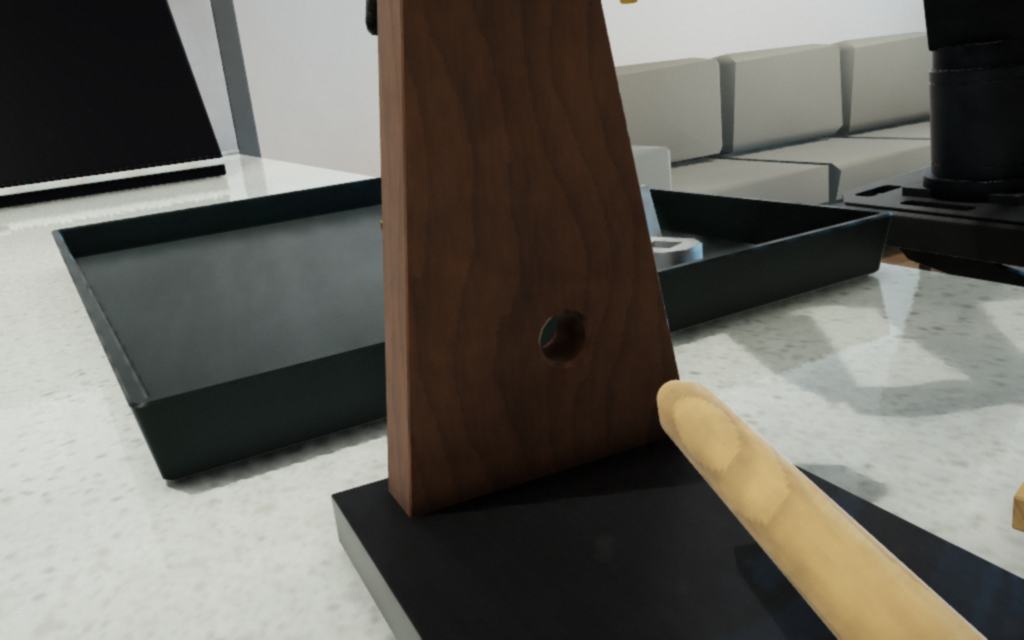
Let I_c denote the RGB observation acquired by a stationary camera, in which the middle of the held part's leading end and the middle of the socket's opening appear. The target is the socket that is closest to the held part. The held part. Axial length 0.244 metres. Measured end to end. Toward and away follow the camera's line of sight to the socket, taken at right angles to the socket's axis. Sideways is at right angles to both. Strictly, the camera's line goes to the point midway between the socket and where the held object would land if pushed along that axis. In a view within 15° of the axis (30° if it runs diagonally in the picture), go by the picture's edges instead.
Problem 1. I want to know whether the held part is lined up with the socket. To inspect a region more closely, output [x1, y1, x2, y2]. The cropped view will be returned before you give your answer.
[510, 170, 940, 600]
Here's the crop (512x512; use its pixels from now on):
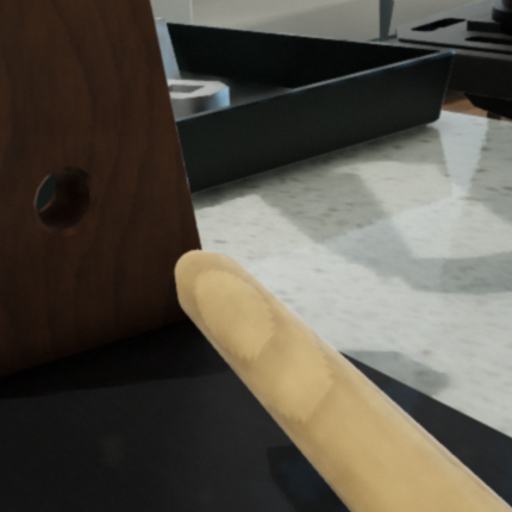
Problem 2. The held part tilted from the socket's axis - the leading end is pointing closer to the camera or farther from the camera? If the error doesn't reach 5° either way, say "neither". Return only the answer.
farther
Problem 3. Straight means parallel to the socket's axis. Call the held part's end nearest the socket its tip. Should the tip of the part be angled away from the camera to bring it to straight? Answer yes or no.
no
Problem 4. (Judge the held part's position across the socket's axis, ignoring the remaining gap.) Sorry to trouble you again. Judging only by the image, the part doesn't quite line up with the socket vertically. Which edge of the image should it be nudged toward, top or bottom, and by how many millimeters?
Top, 1 mm
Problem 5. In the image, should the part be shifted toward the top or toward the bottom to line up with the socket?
Toward the top
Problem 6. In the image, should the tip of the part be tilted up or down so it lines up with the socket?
down
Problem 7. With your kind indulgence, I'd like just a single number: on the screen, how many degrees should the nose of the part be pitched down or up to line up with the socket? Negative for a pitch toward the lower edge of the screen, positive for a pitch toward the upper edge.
-9°
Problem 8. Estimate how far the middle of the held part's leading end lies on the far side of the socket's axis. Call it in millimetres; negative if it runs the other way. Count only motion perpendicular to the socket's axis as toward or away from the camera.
-1
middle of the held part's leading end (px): (195, 270)
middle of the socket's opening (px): (65, 201)
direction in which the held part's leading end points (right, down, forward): [-0.13, -0.24, 0.96]
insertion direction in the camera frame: [-0.43, -0.21, 0.88]
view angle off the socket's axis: 32°
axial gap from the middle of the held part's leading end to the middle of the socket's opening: 32 mm
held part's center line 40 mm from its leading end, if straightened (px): (488, 413)
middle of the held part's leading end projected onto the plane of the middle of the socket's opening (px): (61, 204)
